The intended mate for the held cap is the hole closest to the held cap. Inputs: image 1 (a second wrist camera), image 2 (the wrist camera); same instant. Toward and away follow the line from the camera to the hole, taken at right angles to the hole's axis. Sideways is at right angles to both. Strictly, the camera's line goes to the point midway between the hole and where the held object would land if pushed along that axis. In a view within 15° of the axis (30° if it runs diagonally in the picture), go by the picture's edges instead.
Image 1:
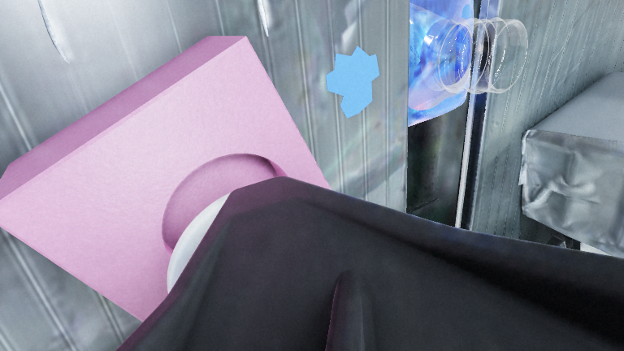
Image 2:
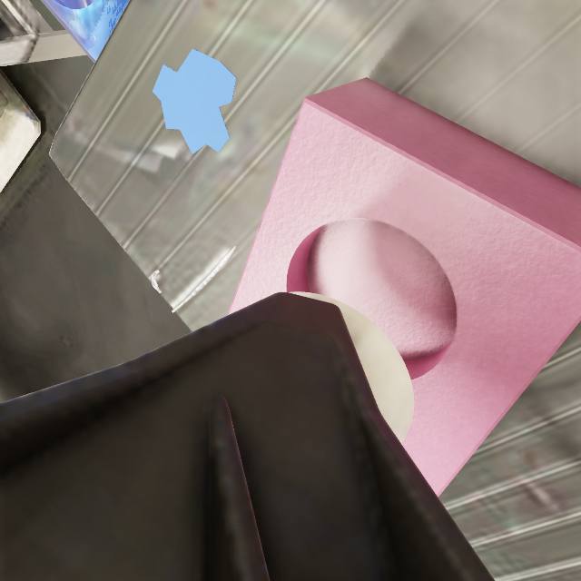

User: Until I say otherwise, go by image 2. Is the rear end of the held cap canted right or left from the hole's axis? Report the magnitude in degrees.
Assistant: Right, 1°

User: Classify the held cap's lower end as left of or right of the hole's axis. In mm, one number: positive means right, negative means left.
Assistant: 3.2

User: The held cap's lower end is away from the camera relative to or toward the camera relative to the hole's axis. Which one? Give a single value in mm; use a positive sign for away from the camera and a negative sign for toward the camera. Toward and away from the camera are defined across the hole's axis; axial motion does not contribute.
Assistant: 3.9
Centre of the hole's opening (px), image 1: (235, 219)
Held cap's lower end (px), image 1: (257, 261)
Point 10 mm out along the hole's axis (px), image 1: (248, 234)
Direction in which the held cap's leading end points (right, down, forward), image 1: [-0.51, -0.33, 0.79]
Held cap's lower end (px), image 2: (318, 381)
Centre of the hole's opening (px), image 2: (365, 304)
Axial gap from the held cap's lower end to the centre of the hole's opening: 26.8 mm
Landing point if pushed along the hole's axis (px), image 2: (367, 323)
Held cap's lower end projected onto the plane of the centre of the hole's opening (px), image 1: (221, 215)
